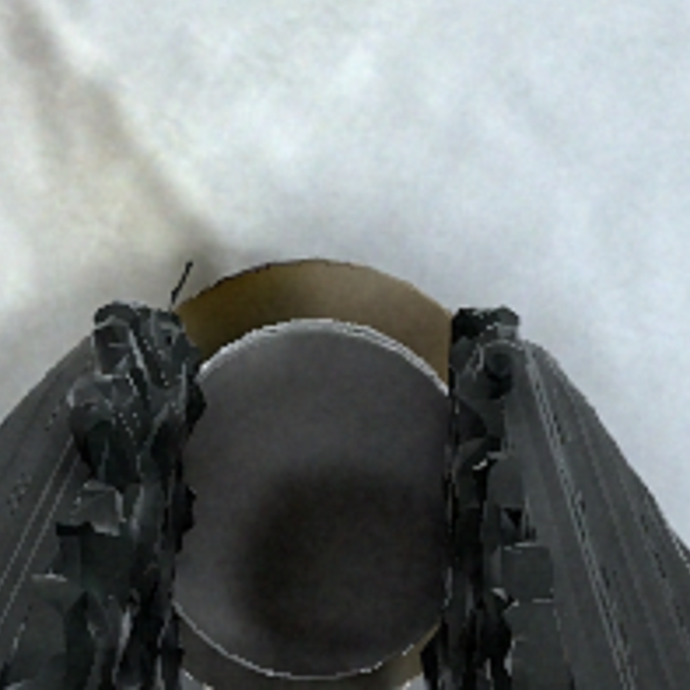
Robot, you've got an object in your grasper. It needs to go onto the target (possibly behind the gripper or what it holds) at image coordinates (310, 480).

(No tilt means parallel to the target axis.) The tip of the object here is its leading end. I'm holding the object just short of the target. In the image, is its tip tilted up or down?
Up
